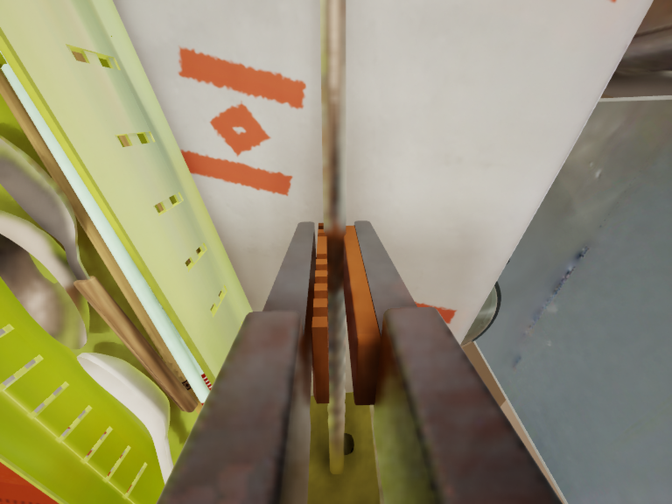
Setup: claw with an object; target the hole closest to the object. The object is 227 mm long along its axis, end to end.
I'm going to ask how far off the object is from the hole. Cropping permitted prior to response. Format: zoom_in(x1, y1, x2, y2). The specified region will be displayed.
zoom_in(270, 394, 380, 504)
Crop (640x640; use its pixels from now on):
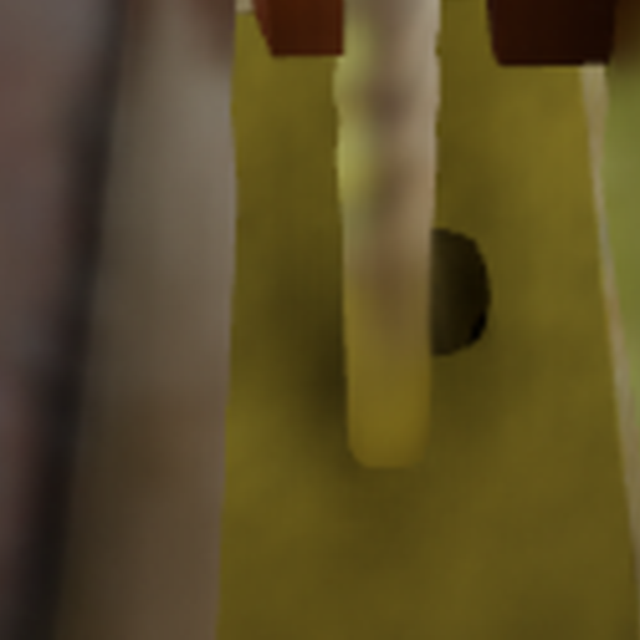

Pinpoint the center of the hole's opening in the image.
(438, 291)

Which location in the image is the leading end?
(388, 428)

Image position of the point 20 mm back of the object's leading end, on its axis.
(388, 233)

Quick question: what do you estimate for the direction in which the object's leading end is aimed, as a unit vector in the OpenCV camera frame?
[0.00, 0.91, 0.42]

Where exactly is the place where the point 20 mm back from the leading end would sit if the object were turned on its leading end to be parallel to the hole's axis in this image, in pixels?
(318, 396)

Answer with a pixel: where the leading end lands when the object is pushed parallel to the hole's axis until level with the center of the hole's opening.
(398, 432)

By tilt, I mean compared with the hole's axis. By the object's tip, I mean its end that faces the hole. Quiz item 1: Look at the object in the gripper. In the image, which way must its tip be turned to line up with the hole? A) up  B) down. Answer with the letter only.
A

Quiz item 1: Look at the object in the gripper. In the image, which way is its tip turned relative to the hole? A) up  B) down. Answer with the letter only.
B

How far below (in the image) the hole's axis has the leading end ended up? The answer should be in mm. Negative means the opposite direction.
8

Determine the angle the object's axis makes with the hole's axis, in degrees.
25
